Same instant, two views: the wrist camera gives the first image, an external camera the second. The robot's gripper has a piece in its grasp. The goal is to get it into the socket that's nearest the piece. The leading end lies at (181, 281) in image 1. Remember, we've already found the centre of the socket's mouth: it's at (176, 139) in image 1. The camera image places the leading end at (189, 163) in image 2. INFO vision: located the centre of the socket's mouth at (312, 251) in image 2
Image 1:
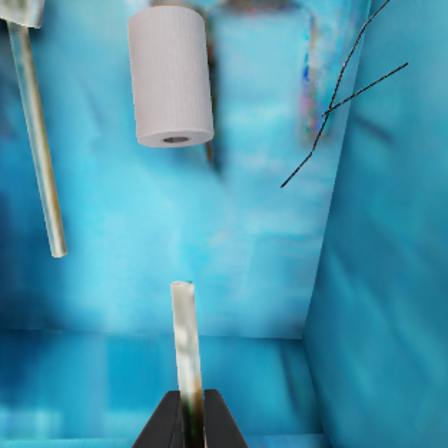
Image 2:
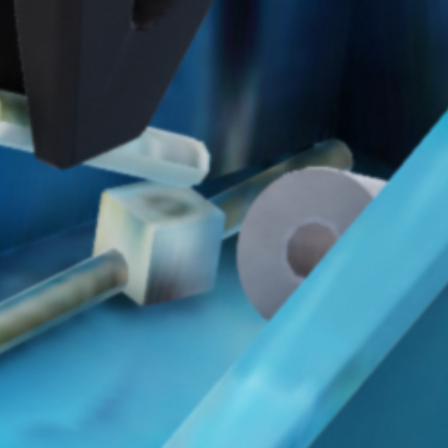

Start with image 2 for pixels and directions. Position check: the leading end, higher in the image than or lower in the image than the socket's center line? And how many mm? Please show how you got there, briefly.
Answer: Leading end at (189, 163), socket at (312, 251)
Gap along the axis ≈ 33.7 mm
Pushed straight in, it lands at (323, 193)
Its miss has a component of 59.3 px up in the image
Scale that way ≈ 9.24 px/mm
Offset = 59.3 / 9.24 = 6.4 mm
So: higher, 6.4 mm
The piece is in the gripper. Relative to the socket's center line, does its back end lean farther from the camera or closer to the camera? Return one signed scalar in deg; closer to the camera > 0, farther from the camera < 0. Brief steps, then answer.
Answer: If it were straight, the piece would be seen about 26° from end-on
It's seen about 27° from end-on
Its back end leans 27 - 26 = 1° farther from the camera, so its leading end points closer to the camera
So: -1
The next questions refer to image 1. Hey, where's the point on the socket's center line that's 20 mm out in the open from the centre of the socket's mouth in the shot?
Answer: (183, 222)
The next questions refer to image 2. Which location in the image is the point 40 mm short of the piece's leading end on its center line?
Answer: (8, 119)
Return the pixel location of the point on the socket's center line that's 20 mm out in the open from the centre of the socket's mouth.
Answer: (234, 236)
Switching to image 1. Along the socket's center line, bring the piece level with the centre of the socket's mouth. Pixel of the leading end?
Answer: (168, 134)
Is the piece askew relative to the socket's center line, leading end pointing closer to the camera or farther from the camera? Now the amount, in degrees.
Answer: 0 degrees
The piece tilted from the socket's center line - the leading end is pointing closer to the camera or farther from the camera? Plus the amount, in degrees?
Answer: 0 degrees
